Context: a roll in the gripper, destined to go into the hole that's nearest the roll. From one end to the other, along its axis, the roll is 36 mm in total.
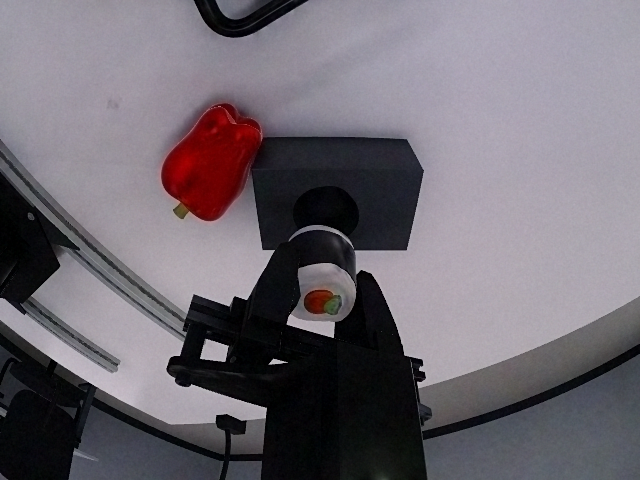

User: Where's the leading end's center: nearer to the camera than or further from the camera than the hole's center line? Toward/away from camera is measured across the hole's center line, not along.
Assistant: further

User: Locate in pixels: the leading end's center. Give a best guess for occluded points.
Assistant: (320, 250)

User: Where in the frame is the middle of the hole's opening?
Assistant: (327, 215)

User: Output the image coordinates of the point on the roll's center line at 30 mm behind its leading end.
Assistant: (320, 297)

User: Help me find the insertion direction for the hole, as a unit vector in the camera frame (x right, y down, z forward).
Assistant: [0.00, -0.66, 0.76]

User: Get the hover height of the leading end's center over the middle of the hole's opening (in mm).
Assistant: 26.8 mm

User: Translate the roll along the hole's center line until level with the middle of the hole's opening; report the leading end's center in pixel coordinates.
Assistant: (320, 217)
